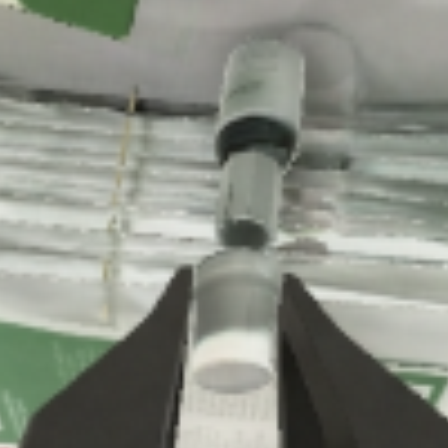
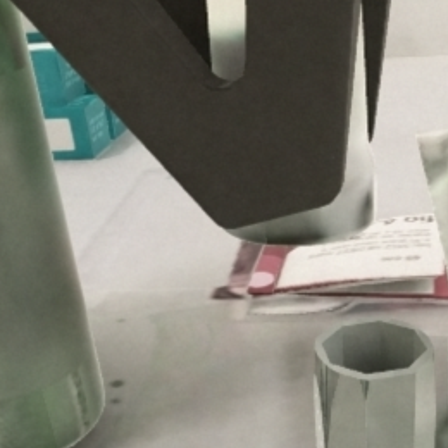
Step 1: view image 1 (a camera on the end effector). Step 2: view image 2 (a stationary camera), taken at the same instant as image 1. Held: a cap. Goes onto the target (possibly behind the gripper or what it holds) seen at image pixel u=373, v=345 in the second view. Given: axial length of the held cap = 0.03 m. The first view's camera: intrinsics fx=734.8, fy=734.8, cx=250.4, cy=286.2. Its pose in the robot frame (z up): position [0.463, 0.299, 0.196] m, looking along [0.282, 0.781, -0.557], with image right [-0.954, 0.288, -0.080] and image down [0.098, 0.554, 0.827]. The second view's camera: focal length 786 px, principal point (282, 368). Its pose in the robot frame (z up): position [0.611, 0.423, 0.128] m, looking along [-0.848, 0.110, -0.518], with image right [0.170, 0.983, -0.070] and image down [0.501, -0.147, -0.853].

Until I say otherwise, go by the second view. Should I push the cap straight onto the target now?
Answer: Not yet. Shift the cap 10 mm to the right and 1 mm nearer to the camera. Then guide it straight on.
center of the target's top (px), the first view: (244, 235)
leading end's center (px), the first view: (238, 271)
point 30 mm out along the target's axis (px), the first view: (234, 330)
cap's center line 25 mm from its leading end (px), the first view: (233, 361)
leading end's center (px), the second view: (295, 218)
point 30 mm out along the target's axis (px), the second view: (370, 125)
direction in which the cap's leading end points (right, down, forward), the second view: [0.06, 0.87, 0.49]
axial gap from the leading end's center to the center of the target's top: 19 mm
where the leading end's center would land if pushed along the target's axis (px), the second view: (304, 344)
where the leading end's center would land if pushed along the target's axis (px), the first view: (245, 213)
